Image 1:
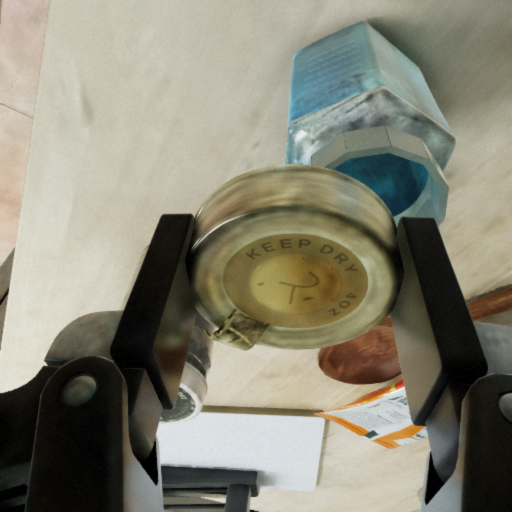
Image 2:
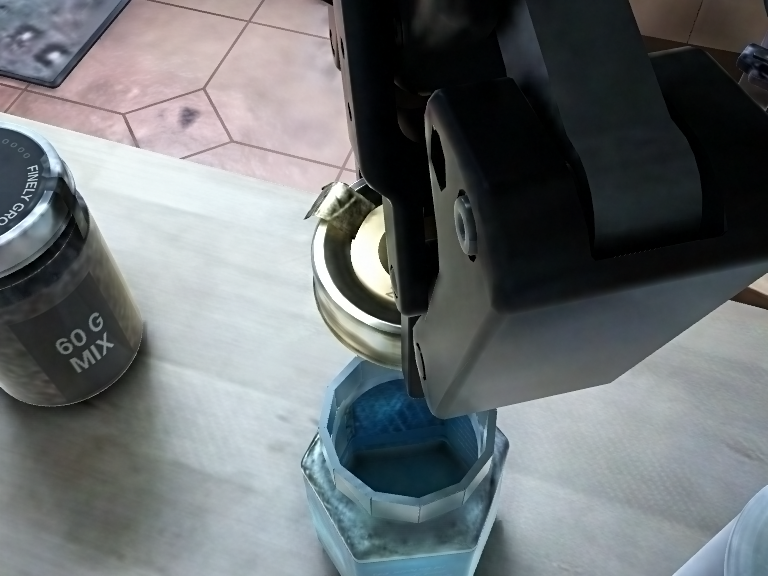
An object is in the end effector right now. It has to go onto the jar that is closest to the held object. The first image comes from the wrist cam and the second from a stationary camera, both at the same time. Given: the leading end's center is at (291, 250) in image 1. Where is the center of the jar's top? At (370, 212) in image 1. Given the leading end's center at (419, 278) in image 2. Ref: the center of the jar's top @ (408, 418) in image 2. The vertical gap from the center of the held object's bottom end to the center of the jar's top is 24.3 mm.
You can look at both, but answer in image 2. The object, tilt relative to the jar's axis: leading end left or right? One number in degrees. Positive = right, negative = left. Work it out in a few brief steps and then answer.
Leading end at (419, 278)
10 mm back along its center line: (420, 252)
If it were straight, that would be at (421, 252)
The difference has a component of 0.8 px left
At about 4.59 px/mm, that's 0.8 / 4.59 = 0.2 mm
Its back end leans asin(0.2 / 10) = 1° that way, so its leading end points right
Final answer: 1
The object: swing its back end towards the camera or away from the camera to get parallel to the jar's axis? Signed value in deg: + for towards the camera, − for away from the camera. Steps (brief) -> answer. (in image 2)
If it were straight, the object would be seen about 35° from end-on
It's seen about 35° from end-on
Its back end leans 35 - 35 = 0°
Final answer: 0
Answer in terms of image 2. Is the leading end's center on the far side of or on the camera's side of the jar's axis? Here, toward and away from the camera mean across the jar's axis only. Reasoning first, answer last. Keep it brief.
Image 2: leading end at (419, 278), jar at (408, 418)
Image 1: leading end at (291, 250), jar at (370, 212)
Let g be the gap along the axis, d the offset away from image 2's camera, and s the offset to the right in image 2
s ≈ 0.8 mm
In image 2 it looks 31.7 mm out along the axis: 0.43 g + 0.9 d = 31.7
In image 1 it looks 4.9 mm out along the axis: 0.63 g - 0.42 d - 0.66 s = 4.9
Solving: g = 24.3 mm, d = 23.6 mm
Final answer: Far side
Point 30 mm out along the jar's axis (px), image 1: (386, 290)
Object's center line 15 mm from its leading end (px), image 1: (291, 299)
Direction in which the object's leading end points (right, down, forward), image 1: [0.07, -0.70, 0.71]
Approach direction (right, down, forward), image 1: [0.08, -0.69, 0.72]
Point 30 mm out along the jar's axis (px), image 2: (411, 355)
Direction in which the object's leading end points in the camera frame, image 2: [0.02, 0.56, 0.83]
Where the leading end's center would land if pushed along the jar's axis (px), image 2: (416, 334)
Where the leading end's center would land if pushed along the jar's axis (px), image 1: (293, 191)
